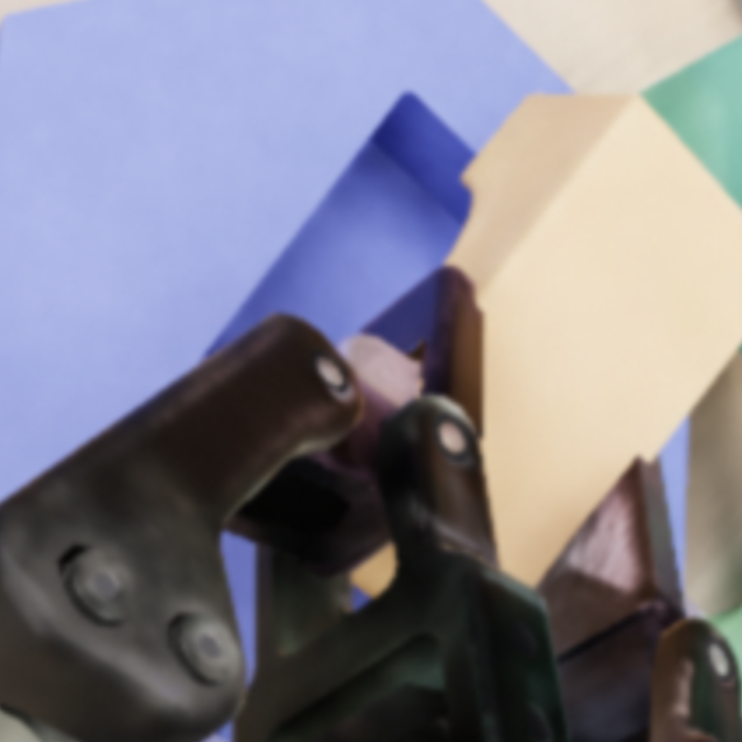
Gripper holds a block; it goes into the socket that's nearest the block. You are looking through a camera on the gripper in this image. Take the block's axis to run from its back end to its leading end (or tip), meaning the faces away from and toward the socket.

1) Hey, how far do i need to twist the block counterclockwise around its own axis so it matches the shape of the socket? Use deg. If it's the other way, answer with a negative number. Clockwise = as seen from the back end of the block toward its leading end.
-2.2
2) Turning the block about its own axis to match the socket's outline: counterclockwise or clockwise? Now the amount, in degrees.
2.2 deg clockwise
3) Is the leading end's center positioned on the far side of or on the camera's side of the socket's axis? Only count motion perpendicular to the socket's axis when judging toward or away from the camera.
Far side
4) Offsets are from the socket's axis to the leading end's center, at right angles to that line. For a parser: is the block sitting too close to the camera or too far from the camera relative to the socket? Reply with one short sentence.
It is too far from the camera.
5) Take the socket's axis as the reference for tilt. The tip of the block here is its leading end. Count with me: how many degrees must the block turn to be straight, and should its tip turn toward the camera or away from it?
14.1 degrees, toward the camera.
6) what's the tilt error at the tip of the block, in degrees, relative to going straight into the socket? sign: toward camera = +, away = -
-14.1°
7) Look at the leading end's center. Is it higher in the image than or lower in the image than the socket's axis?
Lower
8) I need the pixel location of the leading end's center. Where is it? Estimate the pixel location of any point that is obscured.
x=462, y=343
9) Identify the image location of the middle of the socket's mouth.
x=375, y=335
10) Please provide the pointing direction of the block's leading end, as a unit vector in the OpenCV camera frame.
[-0.40, -0.14, 0.91]
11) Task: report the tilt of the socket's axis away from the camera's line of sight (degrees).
28.2
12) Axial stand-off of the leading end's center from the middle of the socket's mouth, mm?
14 mm
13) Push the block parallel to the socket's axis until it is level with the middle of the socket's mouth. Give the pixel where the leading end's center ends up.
x=421, y=358
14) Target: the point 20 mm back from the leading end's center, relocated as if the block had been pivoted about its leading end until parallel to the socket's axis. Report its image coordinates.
x=525, y=319
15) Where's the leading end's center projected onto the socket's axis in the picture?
x=414, y=319
